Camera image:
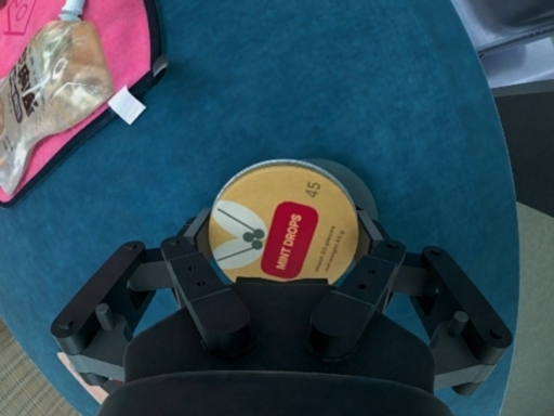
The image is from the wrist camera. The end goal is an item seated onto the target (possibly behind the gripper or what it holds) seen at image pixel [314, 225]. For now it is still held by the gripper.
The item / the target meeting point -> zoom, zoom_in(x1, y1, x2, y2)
zoom_in(140, 70, 450, 380)
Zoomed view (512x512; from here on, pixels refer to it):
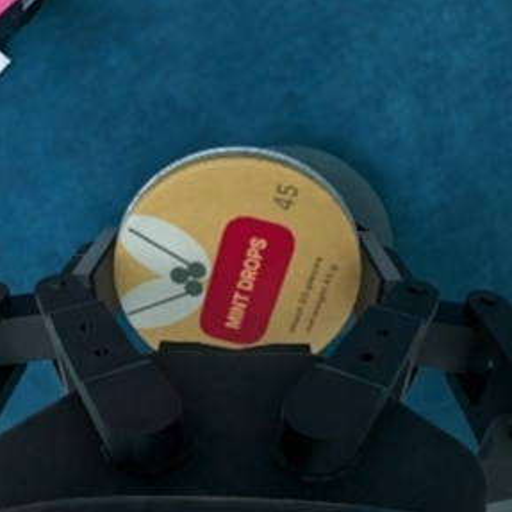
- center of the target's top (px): (287, 256)
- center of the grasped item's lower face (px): (237, 269)
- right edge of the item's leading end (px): (358, 274)
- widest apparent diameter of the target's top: 212 px
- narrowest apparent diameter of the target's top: 200 px
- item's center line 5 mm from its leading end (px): (237, 276)
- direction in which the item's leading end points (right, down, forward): [0.03, -0.36, 0.93]
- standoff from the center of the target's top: 15.3 mm
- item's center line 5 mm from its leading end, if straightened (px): (236, 275)
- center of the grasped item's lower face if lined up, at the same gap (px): (288, 272)

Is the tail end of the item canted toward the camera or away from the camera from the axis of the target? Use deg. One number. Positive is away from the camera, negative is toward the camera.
5

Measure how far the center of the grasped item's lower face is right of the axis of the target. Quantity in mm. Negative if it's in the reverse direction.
-16.1

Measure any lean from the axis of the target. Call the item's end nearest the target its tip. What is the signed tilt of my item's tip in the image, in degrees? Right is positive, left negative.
-4°

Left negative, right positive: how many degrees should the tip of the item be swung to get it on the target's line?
4°
